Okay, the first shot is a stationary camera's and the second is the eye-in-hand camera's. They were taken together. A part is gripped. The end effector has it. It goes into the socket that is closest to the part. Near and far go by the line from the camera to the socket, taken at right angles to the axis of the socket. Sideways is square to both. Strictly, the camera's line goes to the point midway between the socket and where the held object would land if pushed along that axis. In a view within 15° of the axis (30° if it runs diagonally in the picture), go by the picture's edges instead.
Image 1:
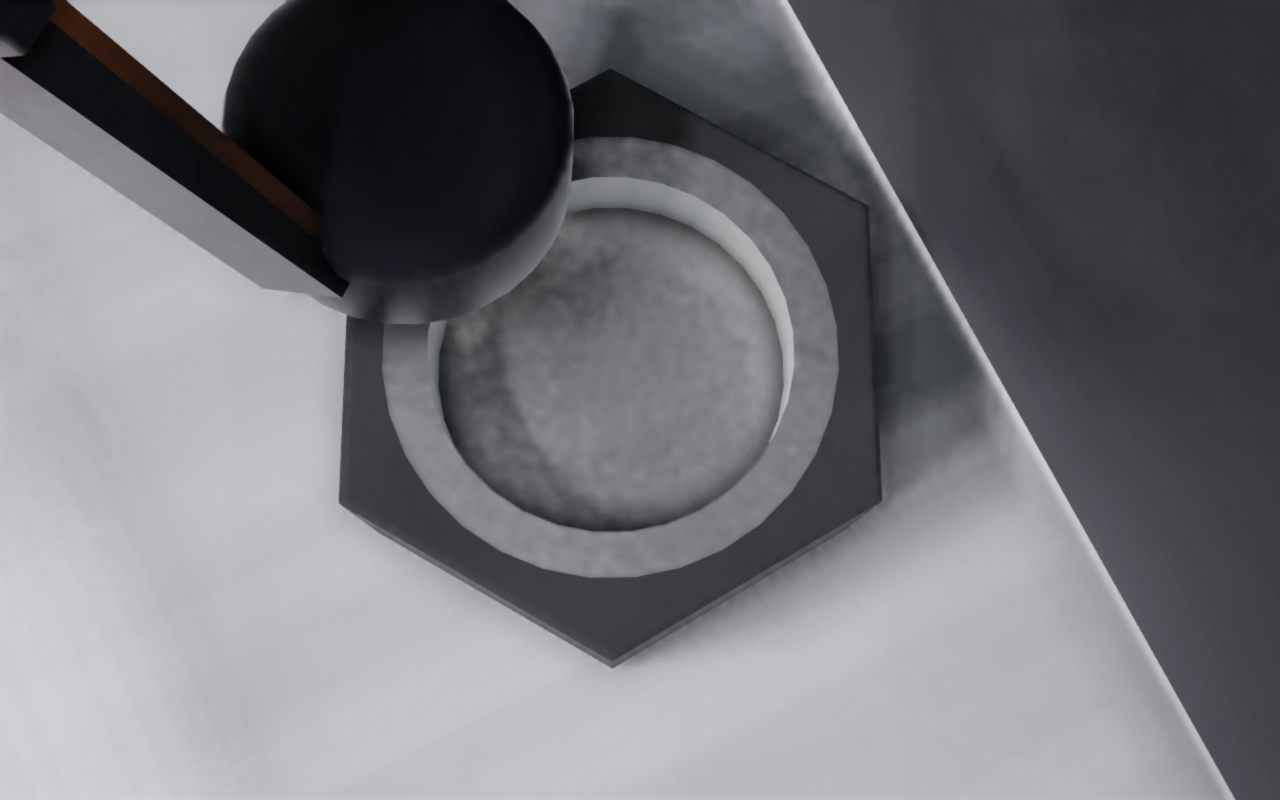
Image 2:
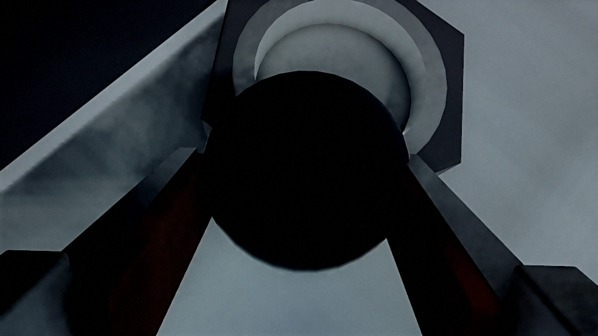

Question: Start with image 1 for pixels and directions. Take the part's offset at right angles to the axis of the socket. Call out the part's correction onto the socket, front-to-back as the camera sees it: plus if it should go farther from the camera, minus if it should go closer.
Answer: -28.9 mm

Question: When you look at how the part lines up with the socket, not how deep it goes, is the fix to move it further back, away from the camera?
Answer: No

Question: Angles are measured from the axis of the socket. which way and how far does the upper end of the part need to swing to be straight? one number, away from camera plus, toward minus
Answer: -4°

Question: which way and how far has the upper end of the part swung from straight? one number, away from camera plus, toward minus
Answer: +4°

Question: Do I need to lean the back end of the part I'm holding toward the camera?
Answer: Yes.

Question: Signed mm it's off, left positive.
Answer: 21.1 mm

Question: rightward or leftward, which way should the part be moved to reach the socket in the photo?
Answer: rightward

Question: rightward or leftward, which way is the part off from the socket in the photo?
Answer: leftward

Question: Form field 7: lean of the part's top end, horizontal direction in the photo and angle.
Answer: Right, 4°
